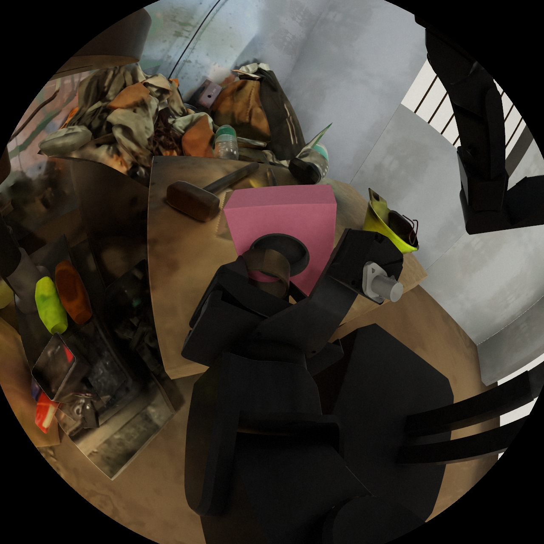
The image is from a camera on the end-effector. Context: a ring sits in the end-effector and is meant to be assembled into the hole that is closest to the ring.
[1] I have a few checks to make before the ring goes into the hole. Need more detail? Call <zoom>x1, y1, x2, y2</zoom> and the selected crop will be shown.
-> <zoom>180, 180, 340, 340</zoom>
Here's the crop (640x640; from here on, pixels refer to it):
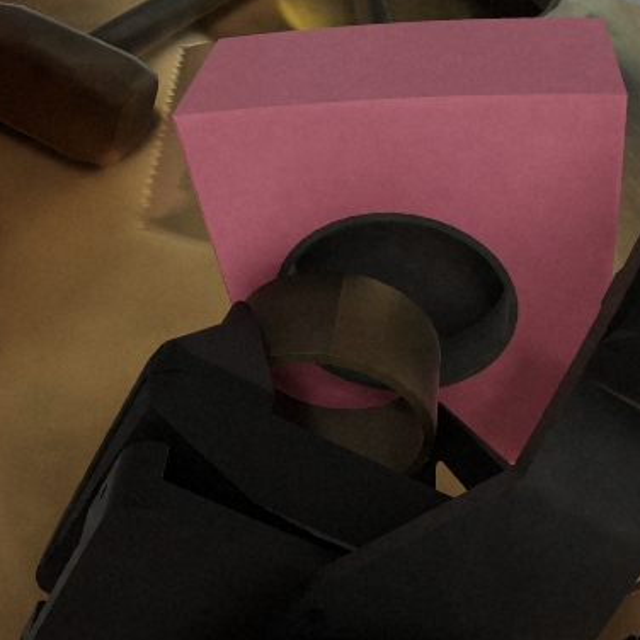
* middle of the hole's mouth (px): [395, 311]
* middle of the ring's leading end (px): [335, 348]
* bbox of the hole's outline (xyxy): [283, 221, 508, 385]
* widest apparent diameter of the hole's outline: 226 px
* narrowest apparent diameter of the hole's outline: 164 px
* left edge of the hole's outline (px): [283, 293]
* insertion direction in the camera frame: [0.11, -0.74, 0.67]
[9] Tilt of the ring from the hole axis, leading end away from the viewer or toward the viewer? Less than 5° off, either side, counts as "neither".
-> neither
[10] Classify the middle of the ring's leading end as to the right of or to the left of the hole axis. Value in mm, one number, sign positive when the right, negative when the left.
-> -13.9
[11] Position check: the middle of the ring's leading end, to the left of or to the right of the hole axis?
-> left
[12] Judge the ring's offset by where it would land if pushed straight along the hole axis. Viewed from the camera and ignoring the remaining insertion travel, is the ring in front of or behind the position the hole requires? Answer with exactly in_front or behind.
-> behind
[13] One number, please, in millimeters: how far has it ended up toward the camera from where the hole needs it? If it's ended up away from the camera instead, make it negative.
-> -14.5 mm
